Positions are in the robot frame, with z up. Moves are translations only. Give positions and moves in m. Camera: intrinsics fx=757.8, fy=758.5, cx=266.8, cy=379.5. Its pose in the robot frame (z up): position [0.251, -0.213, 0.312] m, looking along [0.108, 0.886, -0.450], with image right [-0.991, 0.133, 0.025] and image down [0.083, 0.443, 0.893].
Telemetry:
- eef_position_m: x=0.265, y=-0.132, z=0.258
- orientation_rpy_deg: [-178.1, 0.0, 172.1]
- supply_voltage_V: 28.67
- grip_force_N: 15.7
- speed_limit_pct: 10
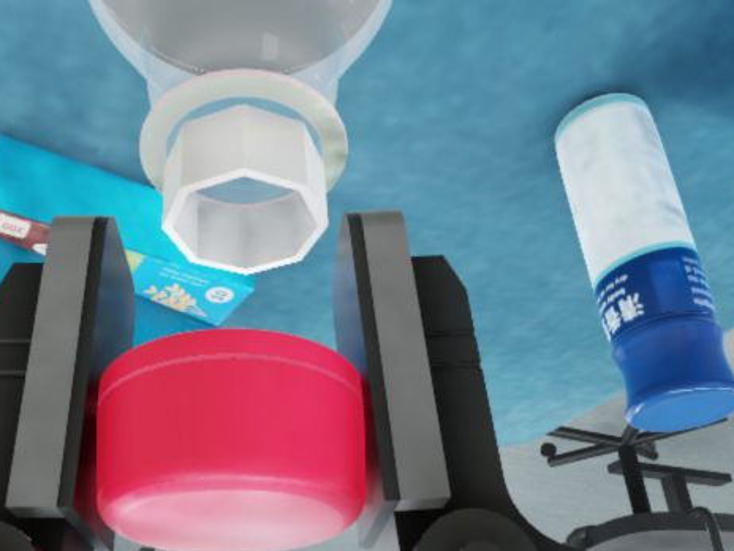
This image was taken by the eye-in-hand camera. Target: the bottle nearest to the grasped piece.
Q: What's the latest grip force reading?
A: 15.7 N
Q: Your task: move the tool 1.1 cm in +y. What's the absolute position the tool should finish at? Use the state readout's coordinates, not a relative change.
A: x=0.265, y=-0.121, z=0.258
